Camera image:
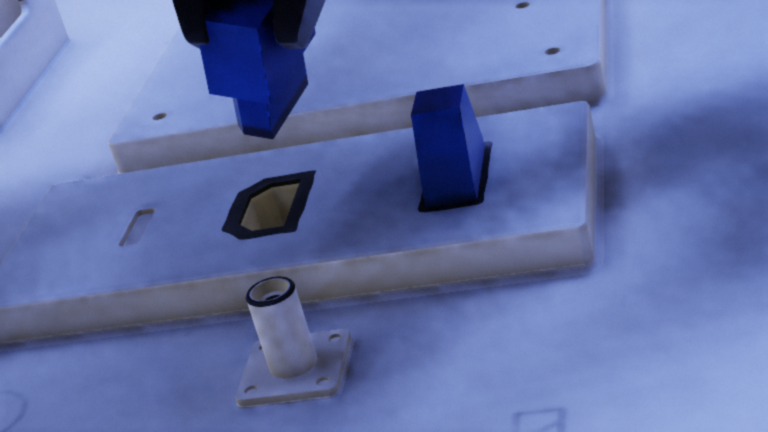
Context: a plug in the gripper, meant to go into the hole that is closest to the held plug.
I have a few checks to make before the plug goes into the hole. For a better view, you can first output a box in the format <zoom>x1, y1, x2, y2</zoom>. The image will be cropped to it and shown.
<zoom>120, 0, 440, 320</zoom>
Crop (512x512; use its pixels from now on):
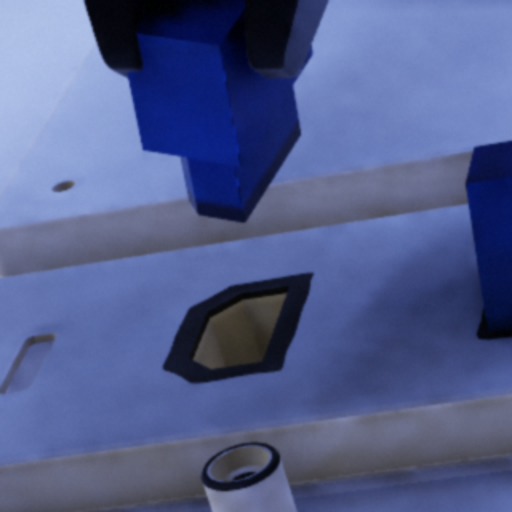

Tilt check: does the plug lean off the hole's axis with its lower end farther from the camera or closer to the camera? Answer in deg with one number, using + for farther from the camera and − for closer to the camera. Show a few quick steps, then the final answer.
If it were straight, the plug would be seen about 67° from end-on
It's seen about 52° from end-on
Its top leans 67 - 52 = 15° closer to the camera, so its lower end points farther from the camera
=> 15

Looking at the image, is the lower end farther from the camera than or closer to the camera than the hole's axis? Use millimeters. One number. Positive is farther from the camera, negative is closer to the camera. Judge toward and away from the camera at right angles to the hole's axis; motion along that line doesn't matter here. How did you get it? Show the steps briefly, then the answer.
Lower end at (242, 172), hole at (239, 327)
Gap along the axis ≈ 20.4 mm
Pushed straight in, it lands at (288, 323)
Its miss has a component of 10.1 px closer to the camera
Scale that way ≈ 3.68 px/mm
Offset = 10.1 / 3.68 = 2.7 mm
=> -2.7

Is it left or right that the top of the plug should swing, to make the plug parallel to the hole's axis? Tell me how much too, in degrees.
5° left
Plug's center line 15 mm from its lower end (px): (223, 68)
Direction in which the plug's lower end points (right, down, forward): [0.09, 0.73, 0.68]
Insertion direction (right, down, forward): [0.23, 0.85, 0.47]
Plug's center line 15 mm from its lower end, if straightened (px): (207, 55)
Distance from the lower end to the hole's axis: 6.3 mm
